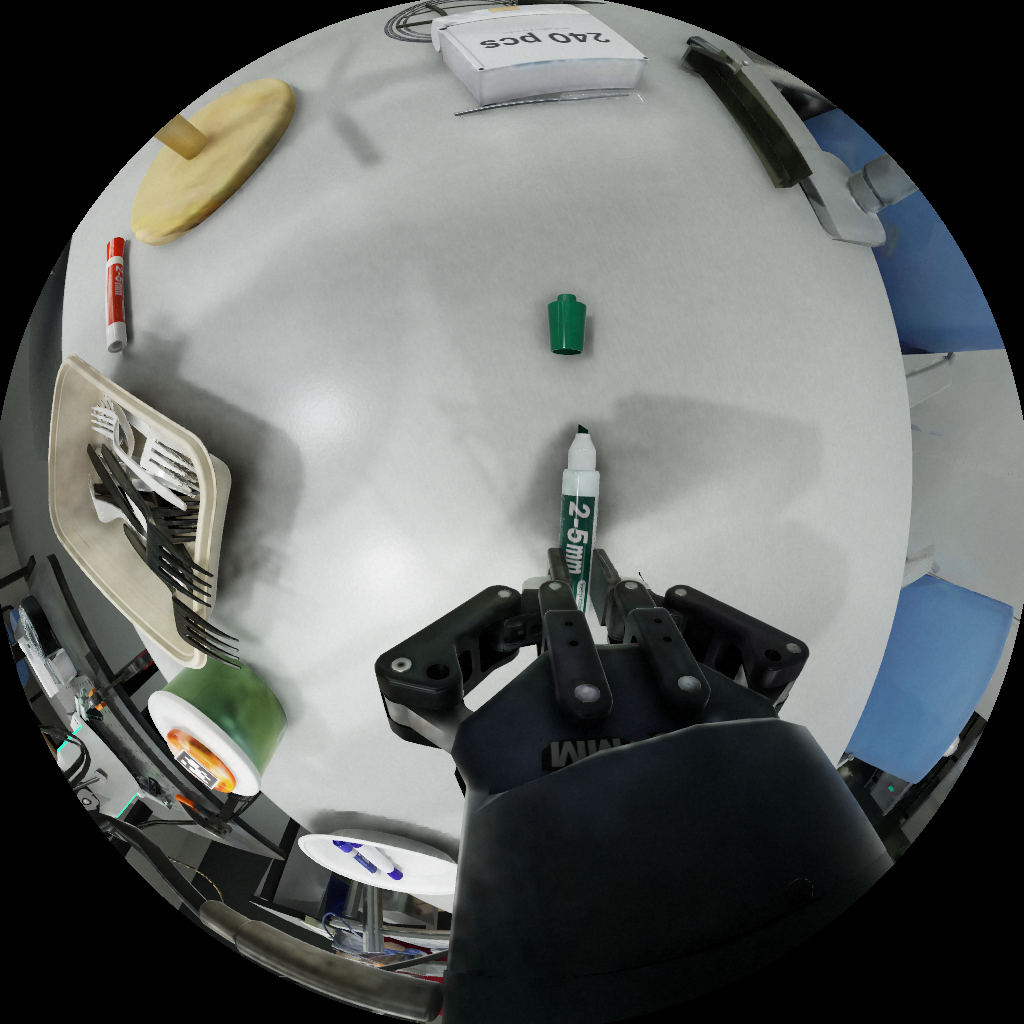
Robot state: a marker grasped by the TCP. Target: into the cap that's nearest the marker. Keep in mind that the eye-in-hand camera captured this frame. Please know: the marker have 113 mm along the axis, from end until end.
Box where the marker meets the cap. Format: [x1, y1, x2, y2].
[480, 330, 660, 510]
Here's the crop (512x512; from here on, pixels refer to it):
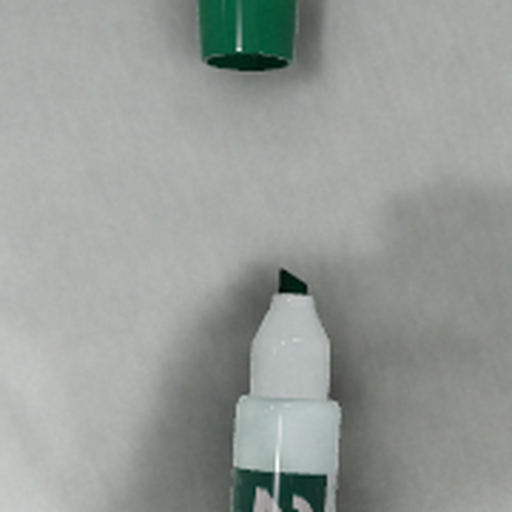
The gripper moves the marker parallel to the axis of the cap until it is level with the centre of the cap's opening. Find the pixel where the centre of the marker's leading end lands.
(291, 67)
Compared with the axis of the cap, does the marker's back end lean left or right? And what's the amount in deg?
0°
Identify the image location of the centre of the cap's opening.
(247, 62)
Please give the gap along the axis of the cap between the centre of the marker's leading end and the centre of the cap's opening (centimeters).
3.41 cm
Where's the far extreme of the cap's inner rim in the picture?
(248, 70)
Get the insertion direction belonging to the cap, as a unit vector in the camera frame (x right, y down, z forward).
[0.01, -0.97, -0.25]
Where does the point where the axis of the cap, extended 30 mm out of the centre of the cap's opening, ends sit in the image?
(245, 241)
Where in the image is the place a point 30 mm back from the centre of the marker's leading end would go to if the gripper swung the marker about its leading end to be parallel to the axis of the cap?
(281, 445)
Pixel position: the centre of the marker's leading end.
(288, 268)
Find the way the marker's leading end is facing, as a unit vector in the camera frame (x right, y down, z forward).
[0.04, -0.99, -0.13]
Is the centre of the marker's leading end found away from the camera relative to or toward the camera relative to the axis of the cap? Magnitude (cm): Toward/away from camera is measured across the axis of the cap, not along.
Hard to tell from this view: probably between 0.10 cm toward and 0.90 cm away. A closer look or another angle would help.
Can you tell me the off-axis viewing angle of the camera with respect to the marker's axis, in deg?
83°
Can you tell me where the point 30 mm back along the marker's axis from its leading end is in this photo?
(280, 447)
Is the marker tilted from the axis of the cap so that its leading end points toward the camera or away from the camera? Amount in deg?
away, 7°
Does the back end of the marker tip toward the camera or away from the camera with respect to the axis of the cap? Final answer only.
toward
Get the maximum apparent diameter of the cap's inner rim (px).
82 px
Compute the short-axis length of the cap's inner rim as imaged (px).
16 px
